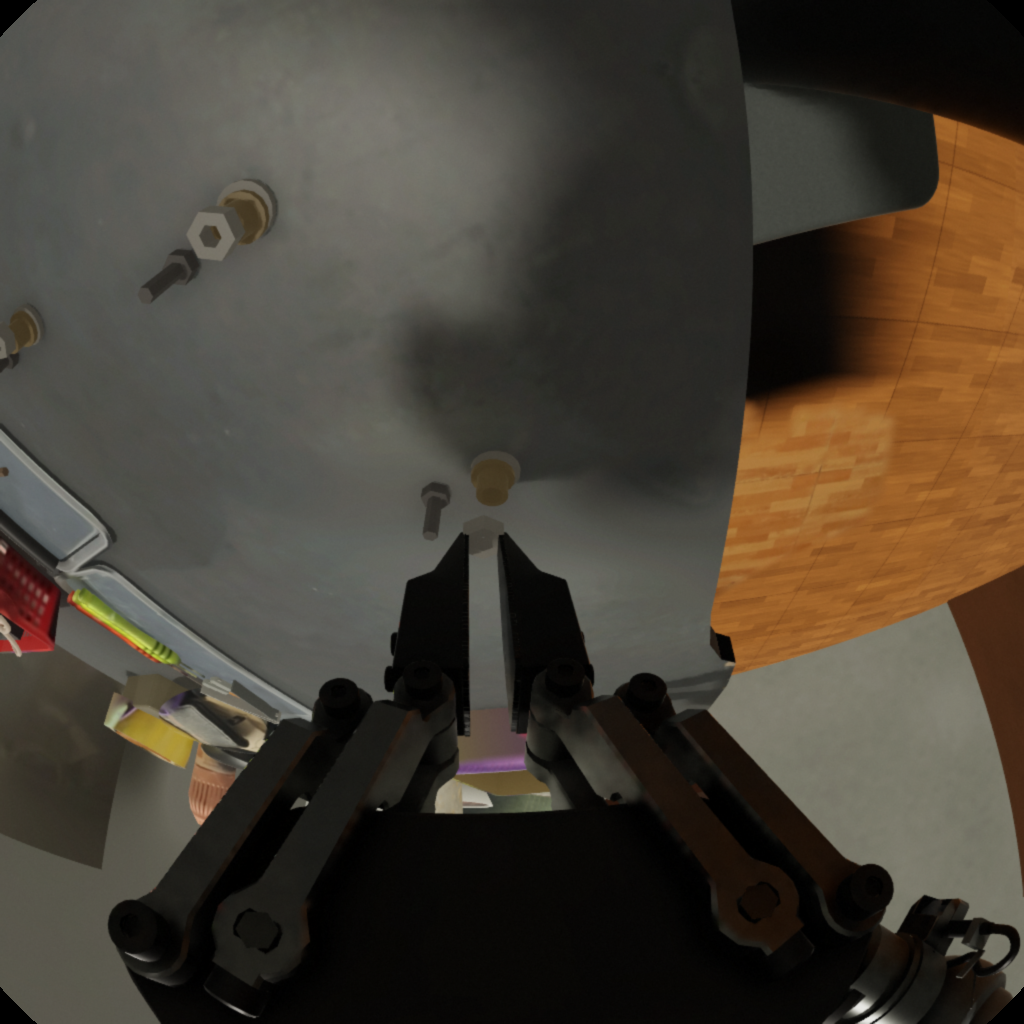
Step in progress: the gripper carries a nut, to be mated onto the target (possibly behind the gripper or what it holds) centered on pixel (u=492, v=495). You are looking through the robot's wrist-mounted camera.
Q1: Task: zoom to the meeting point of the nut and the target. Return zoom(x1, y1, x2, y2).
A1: zoom(430, 450, 550, 570)
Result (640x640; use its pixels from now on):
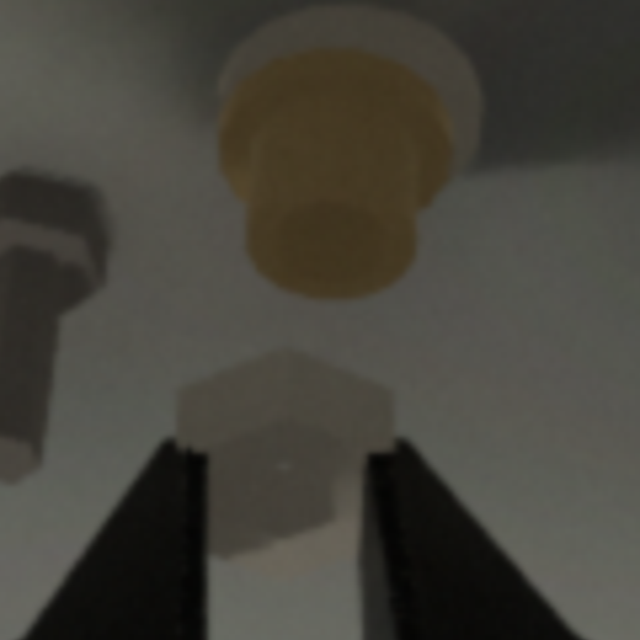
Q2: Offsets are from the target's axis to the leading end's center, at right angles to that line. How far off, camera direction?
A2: 2 mm too close to the camera.
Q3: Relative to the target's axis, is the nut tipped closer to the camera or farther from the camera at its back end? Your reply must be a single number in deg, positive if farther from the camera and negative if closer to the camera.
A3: -4.3
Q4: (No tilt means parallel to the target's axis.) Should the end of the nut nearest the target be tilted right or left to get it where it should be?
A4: right
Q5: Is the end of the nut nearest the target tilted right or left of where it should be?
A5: left
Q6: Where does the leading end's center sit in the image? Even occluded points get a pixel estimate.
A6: (283,431)
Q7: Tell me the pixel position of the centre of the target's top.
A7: (331,243)
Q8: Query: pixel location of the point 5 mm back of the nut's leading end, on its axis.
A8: (285,502)
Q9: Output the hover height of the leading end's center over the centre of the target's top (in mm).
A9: 15
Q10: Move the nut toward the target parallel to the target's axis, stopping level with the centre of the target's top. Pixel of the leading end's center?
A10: (295,222)
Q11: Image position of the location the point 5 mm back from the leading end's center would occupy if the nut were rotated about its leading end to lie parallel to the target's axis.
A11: (279,507)
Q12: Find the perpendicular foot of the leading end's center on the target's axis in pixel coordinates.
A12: (322,452)
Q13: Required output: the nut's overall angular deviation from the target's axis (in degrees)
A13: 5.4
